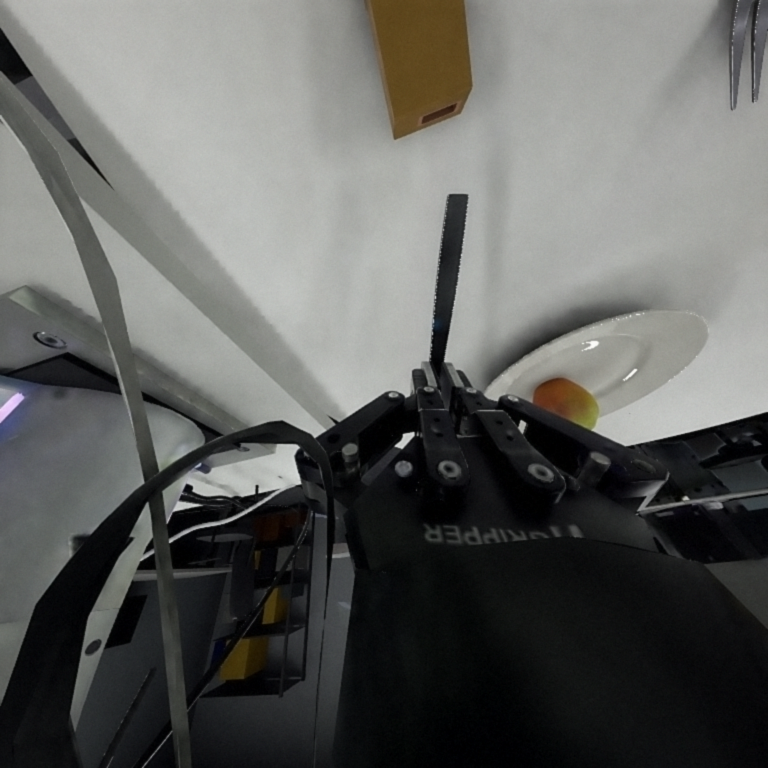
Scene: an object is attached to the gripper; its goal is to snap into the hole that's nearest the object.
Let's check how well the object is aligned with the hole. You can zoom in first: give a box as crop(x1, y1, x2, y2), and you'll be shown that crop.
crop(330, 40, 600, 310)
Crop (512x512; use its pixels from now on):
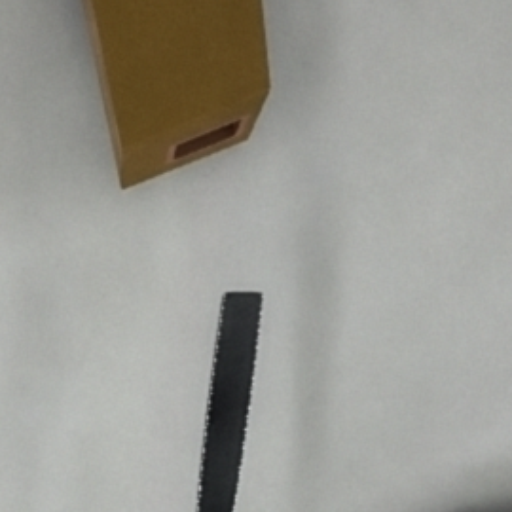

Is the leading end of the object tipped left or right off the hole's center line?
Right

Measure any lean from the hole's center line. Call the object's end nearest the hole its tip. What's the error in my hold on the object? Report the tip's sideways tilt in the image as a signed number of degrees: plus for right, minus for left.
17.5°

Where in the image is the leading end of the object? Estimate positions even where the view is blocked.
x=242, y=292

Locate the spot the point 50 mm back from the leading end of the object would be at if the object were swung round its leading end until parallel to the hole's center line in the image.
x=269, y=489

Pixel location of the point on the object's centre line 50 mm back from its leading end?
x=217, y=495

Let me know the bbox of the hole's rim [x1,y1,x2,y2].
[172, 118, 242, 160]

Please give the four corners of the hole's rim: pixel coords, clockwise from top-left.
x=176, y=145, x=242, y=118, x=235, y=135, x=172, y=160

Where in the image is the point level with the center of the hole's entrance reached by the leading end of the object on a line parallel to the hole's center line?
x=221, y=132

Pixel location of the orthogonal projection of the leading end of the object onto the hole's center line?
x=229, y=298

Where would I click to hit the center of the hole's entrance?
x=206, y=140
